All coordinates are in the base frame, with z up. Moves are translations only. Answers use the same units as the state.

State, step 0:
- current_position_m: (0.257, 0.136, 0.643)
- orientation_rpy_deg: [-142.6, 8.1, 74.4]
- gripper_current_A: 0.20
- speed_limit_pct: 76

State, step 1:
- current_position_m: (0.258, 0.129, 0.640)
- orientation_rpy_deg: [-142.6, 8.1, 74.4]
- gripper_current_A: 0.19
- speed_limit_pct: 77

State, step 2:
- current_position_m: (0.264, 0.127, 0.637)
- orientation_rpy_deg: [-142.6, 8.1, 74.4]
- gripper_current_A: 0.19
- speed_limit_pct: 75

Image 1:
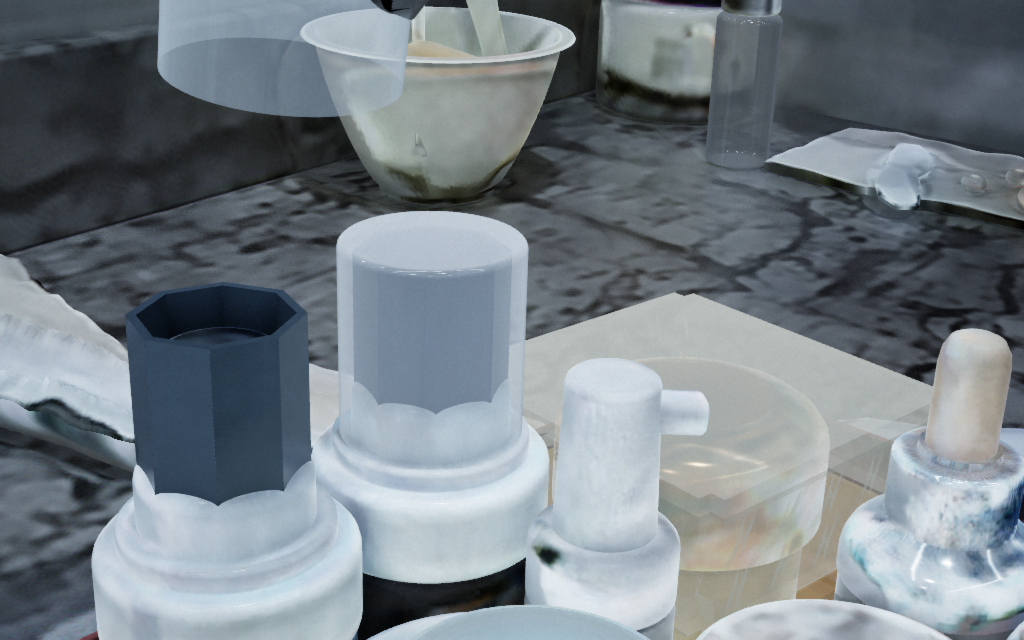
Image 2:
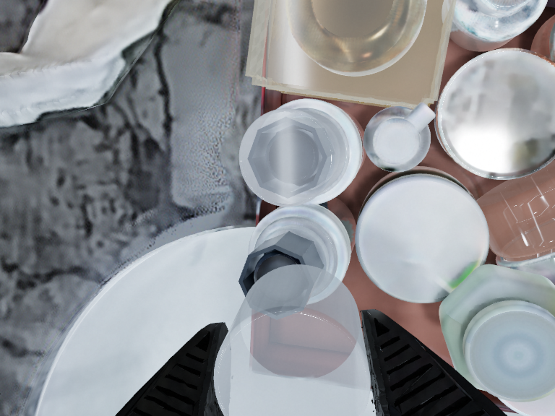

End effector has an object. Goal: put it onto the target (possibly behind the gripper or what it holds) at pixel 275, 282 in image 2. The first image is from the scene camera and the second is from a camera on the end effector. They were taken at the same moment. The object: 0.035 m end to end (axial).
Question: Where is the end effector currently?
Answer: (0.264, 0.127, 0.637)
